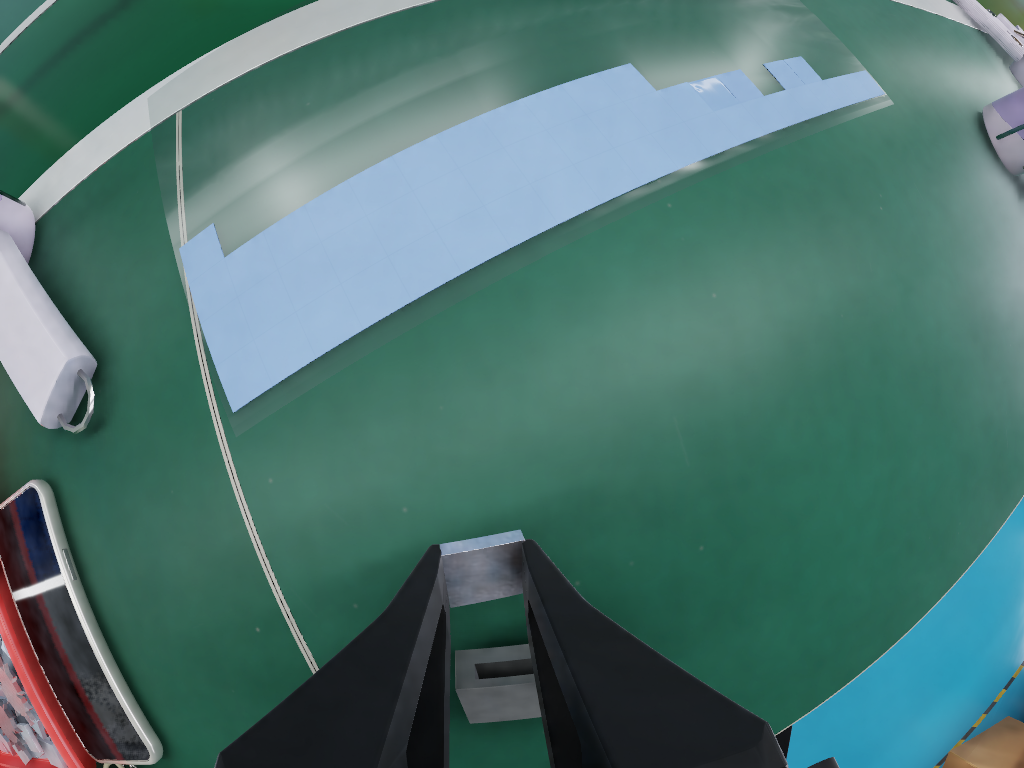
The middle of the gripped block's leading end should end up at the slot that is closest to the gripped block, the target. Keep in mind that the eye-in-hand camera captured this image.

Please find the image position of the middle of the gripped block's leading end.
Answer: (486, 595)
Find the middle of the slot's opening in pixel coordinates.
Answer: (510, 668)
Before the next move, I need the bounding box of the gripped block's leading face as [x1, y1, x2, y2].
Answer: [447, 582, 525, 608]
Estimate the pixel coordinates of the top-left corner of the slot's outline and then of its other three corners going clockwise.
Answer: (474, 663), (545, 656), (547, 671), (475, 679)
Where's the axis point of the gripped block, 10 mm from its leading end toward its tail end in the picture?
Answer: (484, 570)
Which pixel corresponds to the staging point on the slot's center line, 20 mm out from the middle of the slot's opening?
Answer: (504, 635)
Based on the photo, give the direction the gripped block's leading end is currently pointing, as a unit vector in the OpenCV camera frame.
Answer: [0.02, 0.91, 0.42]
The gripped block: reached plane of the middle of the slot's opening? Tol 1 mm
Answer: No
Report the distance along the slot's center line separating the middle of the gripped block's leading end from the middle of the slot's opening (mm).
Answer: 31.6
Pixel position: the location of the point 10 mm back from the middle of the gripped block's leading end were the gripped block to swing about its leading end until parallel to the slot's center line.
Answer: (481, 571)
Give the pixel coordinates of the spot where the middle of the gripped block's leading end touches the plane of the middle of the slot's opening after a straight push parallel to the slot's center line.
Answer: (498, 654)
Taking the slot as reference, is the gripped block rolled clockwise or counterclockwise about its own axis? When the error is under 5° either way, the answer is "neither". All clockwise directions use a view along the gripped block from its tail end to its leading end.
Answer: Counterclockwise
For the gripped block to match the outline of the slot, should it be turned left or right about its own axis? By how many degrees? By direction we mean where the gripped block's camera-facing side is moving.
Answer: 11° left
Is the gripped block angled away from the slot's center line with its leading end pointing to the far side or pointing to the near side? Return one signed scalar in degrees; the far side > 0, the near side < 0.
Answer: -1
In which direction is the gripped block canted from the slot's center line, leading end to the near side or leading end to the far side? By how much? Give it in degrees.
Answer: 1° to the near side
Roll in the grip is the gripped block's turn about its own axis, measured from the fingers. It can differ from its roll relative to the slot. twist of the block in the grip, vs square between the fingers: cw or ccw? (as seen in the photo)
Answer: ccw
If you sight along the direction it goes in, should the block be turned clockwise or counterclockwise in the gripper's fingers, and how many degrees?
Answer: Clockwise, 10 degrees
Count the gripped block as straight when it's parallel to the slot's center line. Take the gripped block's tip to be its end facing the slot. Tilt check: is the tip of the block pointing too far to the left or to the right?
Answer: left
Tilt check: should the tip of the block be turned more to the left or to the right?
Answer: right
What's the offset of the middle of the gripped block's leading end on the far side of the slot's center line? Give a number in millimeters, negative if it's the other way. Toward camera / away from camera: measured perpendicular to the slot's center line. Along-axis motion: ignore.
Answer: 6.0
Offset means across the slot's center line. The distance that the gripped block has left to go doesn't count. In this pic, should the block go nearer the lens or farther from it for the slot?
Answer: Nearer
